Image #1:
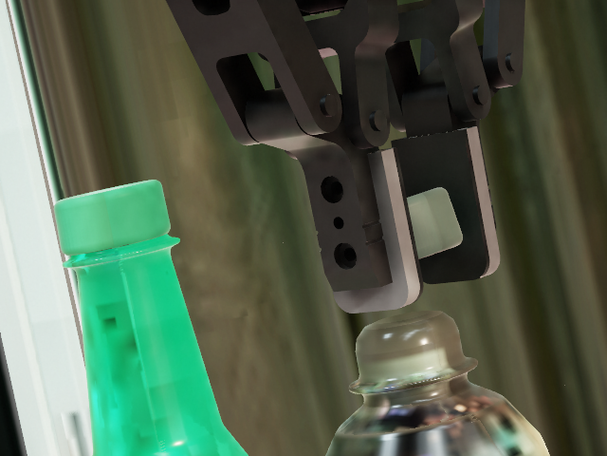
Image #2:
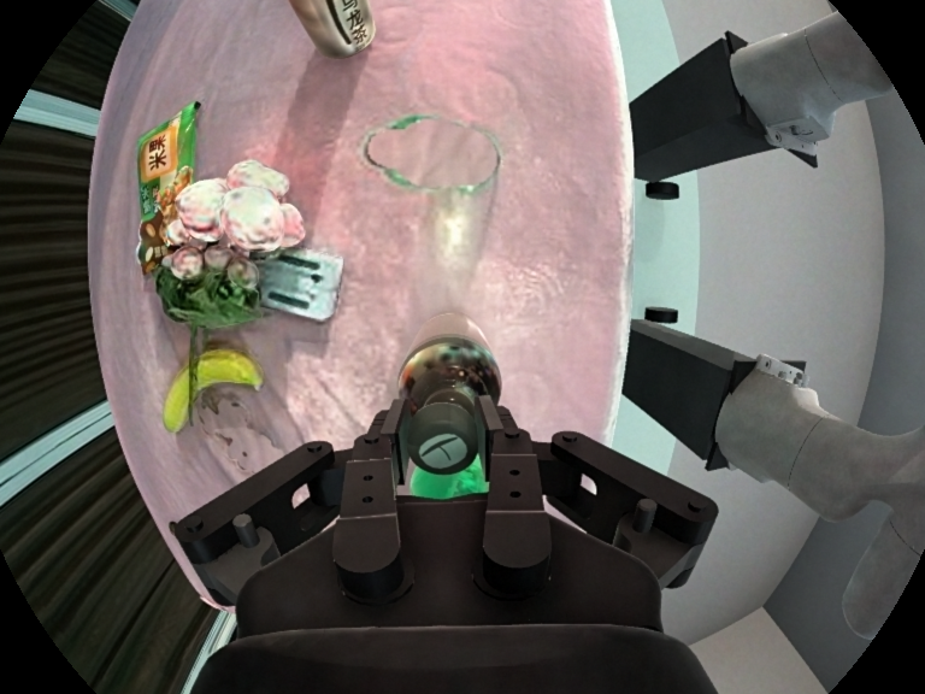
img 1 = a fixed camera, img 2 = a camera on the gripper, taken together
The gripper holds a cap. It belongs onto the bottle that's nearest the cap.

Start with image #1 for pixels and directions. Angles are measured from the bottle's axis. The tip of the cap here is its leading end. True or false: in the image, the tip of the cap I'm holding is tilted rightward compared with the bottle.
True
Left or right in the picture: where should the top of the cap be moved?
Right
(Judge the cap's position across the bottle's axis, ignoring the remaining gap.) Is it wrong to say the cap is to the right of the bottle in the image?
No
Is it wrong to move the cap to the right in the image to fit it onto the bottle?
Yes
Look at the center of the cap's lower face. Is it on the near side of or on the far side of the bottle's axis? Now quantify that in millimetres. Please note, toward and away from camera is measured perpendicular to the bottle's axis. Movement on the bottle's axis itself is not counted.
0.6 mm to the far side
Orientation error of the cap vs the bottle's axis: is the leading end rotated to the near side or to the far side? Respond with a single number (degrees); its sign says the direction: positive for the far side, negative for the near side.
-5
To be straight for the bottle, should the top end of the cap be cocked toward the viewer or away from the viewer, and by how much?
Toward the viewer, 5°
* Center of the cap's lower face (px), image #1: (408, 262)
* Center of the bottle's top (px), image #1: (402, 317)
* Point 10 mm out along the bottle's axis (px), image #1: (394, 277)
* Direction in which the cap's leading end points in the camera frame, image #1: [0.33, 0.94, -0.02]
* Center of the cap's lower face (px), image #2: (442, 429)
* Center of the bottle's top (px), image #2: (449, 422)
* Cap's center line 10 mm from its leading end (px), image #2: (443, 443)
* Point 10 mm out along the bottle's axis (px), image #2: (449, 432)
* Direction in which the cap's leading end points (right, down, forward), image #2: [-0.06, -0.38, 0.92]
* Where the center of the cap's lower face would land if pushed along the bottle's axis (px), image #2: (442, 416)
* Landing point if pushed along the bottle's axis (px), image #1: (418, 313)
